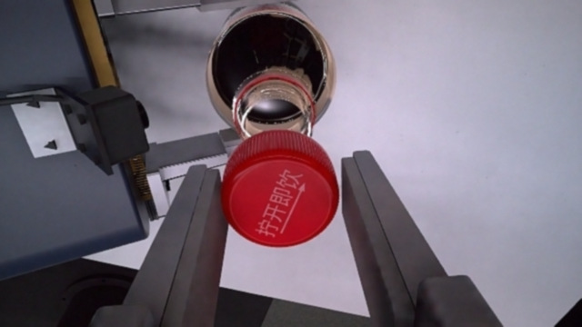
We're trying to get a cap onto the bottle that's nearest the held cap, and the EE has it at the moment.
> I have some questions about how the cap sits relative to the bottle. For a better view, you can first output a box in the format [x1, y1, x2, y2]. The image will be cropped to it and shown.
[220, 50, 420, 250]
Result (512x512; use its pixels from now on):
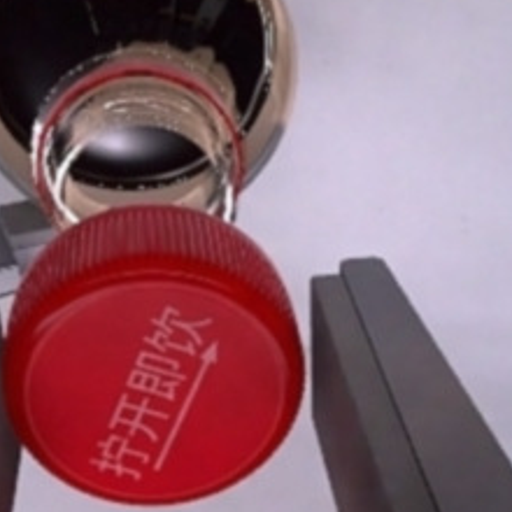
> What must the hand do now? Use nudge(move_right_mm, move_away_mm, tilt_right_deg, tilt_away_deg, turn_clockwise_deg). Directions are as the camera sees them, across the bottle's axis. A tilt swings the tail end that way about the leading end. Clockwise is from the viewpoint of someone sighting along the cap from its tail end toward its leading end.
nudge(0.2, -0.5, 1, 0, 0)
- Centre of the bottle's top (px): (142, 203)
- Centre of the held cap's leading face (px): (151, 329)
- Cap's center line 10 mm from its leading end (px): (154, 382)
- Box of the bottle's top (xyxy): [49, 115, 236, 285]
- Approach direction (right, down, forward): [-0.07, -0.48, 0.88]
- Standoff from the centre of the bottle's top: 32.3 mm
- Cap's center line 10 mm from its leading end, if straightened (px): (156, 382)
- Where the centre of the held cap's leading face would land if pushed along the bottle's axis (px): (141, 207)
